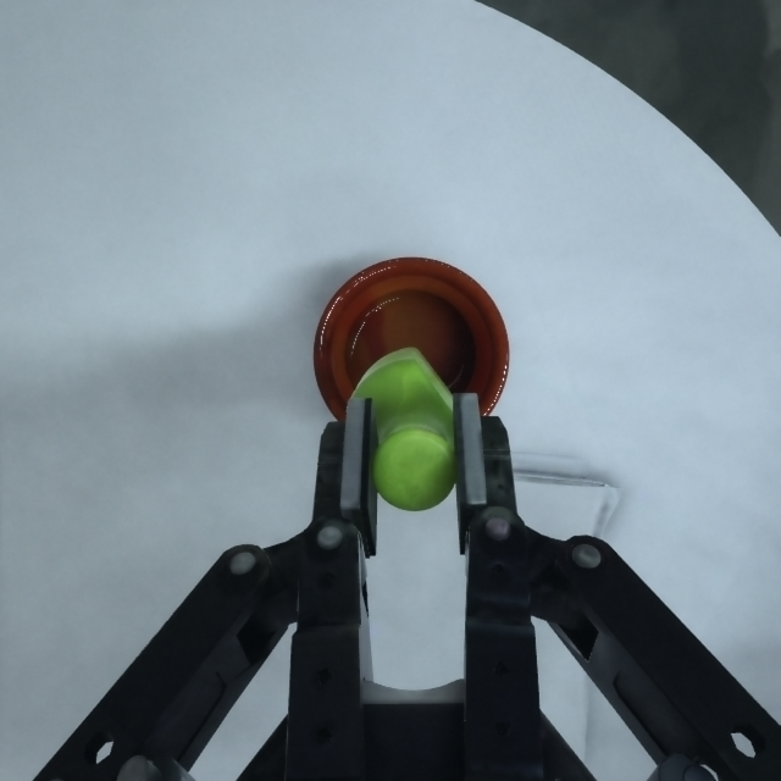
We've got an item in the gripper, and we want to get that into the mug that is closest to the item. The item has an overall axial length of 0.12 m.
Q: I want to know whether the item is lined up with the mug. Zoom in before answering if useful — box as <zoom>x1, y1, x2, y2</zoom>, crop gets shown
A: <zoom>180, 150, 620, 590</zoom>
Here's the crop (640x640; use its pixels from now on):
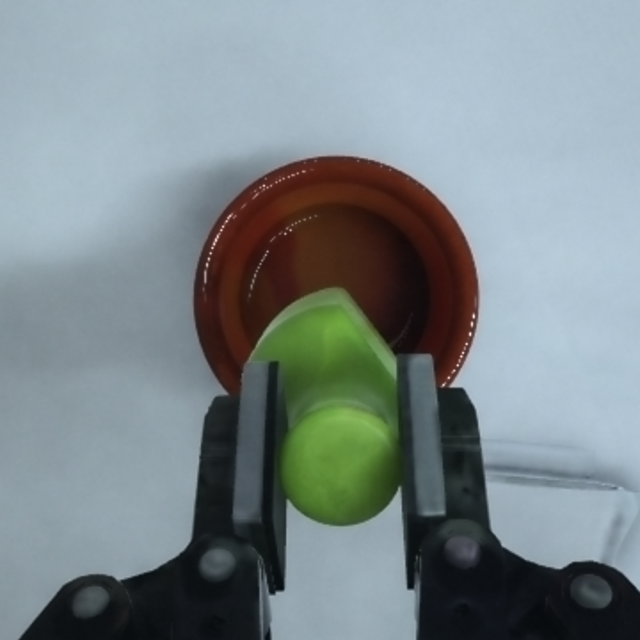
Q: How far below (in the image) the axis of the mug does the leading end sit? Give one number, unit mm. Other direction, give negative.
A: 12.4
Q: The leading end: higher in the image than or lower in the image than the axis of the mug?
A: lower
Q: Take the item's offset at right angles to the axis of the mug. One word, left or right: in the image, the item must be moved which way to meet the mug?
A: left
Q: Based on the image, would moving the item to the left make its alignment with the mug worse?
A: No
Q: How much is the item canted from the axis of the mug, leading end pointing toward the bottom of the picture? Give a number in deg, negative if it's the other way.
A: -7.1
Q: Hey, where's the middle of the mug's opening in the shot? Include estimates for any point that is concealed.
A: (335, 300)
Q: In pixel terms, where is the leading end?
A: (339, 342)
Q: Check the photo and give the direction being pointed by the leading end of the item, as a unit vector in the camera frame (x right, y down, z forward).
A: [0.04, -0.18, 0.98]
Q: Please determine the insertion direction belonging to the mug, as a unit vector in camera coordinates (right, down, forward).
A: [0.03, -0.06, 1.00]
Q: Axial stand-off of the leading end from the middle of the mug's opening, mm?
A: Unclear from nearly end-on: roughly 0 to 24 mm. A look from the side would settle it.
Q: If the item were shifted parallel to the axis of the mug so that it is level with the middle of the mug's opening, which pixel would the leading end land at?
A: (338, 339)
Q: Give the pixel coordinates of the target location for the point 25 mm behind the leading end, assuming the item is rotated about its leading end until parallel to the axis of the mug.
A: (340, 346)
